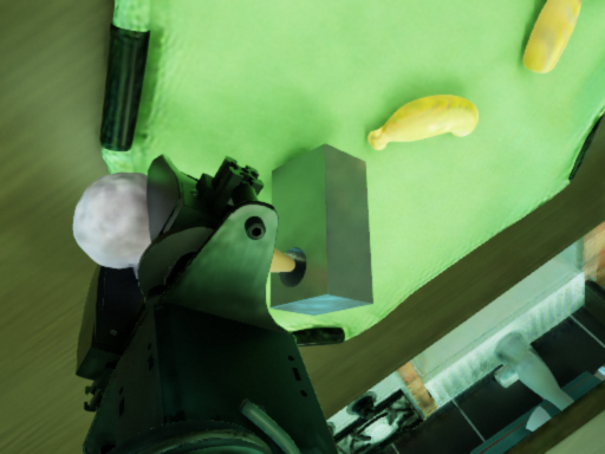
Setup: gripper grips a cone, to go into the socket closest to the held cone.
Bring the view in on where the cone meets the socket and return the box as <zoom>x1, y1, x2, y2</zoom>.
<zoom>230, 200, 350, 320</zoom>
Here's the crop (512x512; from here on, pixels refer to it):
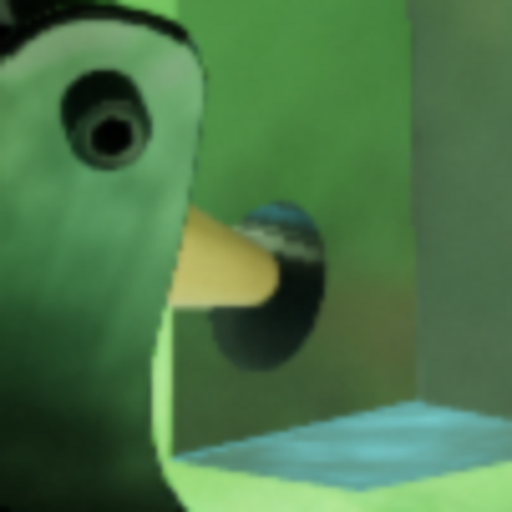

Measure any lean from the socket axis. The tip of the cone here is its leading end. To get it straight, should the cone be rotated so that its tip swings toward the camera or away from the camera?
Away from the camera

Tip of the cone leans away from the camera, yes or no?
No

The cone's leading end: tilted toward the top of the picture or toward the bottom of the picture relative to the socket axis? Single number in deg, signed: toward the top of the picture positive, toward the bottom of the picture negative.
-1

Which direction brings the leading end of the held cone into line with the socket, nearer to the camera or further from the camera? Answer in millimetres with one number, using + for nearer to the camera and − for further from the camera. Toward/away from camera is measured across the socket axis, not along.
-3.6

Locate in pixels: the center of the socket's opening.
[266, 286]

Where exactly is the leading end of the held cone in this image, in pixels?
[271, 280]

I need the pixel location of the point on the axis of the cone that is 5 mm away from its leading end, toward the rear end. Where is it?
[232, 270]

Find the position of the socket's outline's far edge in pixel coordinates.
[212, 273]

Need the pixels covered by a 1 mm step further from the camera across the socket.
6.2

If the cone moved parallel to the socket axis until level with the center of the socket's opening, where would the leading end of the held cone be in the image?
[289, 285]
